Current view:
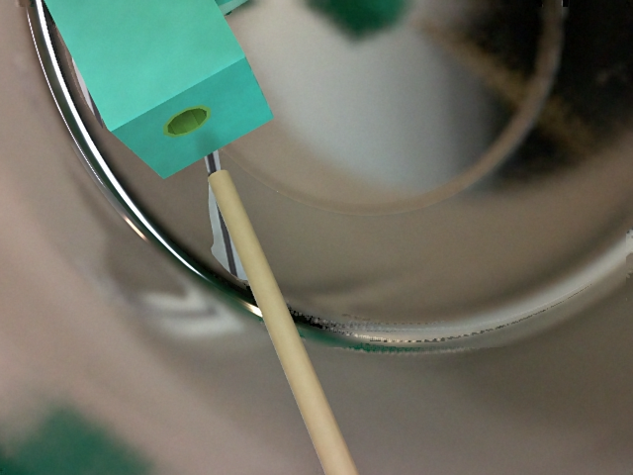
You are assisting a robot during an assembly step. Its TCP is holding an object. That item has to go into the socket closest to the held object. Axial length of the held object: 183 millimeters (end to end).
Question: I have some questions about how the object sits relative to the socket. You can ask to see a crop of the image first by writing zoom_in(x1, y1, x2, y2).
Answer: zoom_in(100, 50, 350, 300)
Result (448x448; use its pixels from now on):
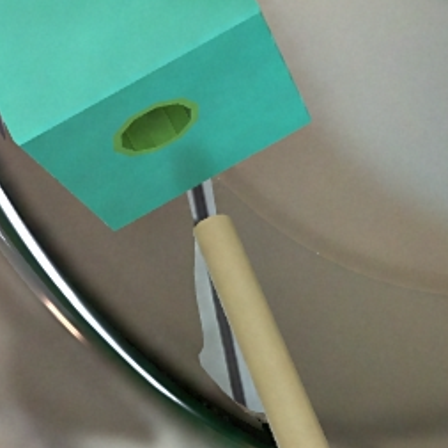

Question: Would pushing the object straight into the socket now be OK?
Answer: No. Tilt the object's rear end 5° to the right and 6° further from the camera, pivoting on its leading end. Move the object 2.8 mm nearer to the camera. Then guide it straight in.

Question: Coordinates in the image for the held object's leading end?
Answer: (212, 226)

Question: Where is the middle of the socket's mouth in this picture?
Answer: (156, 127)

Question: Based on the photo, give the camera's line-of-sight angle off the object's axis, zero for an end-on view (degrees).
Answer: 62°

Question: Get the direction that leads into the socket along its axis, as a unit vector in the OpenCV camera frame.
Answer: [-0.47, -0.85, 0.24]

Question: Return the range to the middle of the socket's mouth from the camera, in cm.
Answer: 14.5 cm

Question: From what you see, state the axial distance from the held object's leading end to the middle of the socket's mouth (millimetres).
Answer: 11.7 mm

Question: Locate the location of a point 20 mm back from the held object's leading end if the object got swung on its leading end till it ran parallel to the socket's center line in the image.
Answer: (297, 387)
